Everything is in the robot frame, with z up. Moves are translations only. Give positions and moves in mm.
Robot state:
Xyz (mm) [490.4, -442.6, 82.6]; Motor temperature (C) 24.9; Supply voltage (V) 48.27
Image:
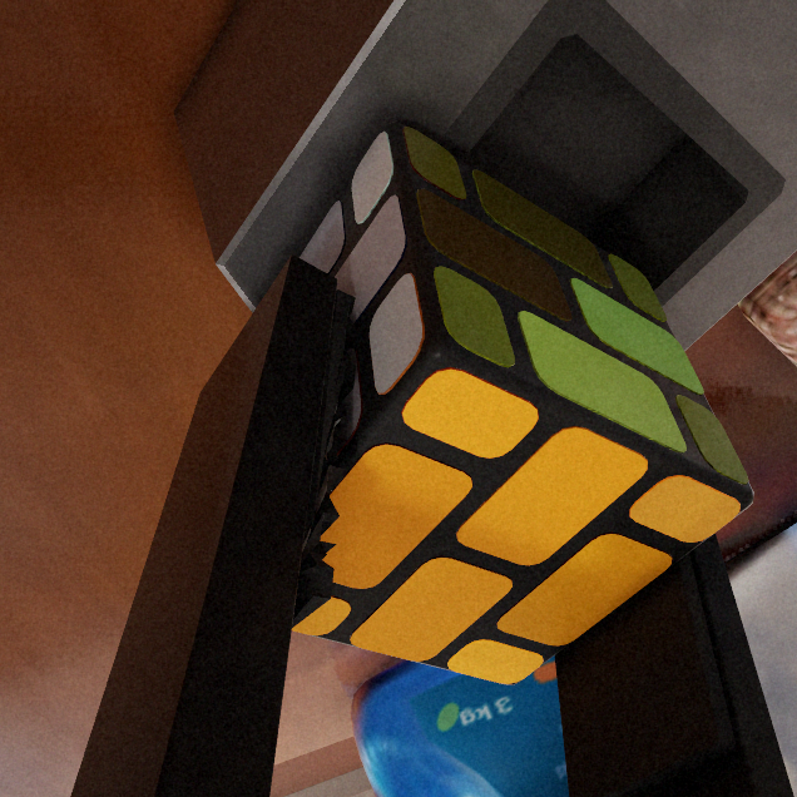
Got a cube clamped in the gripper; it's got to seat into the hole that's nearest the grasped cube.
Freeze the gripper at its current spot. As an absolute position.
[490.4, -442.6, 82.6]

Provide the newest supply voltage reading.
48.27 V
